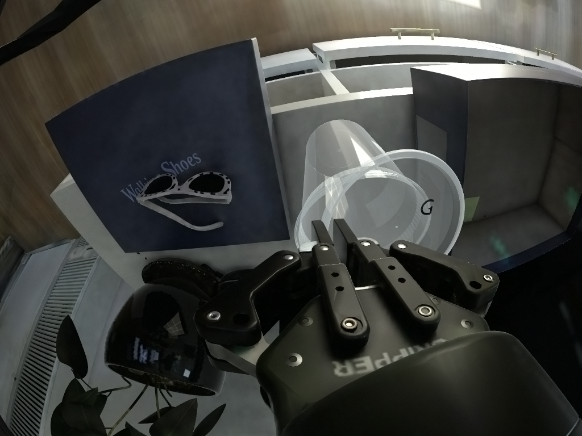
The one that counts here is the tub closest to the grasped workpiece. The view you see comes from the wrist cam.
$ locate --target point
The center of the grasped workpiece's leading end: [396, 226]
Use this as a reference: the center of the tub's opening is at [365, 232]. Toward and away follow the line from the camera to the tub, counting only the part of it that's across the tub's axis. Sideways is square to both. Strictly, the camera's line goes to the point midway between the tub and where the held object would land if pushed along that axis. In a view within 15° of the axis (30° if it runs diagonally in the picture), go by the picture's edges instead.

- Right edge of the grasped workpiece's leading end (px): [453, 196]
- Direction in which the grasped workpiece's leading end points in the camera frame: [-0.05, -0.46, 0.89]
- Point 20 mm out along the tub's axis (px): [371, 251]
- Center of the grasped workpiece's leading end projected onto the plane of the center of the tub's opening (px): [389, 211]
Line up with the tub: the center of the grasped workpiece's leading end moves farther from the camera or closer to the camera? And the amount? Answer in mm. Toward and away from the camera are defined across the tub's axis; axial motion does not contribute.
Farther, 13.8 mm
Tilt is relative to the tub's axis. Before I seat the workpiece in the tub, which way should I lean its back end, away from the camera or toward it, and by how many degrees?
Away from the camera, by 13 degrees.
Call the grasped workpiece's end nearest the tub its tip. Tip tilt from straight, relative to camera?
13° away from the camera.
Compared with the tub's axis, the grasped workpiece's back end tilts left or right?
Right
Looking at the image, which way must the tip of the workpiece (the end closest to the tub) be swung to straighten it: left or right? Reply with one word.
right
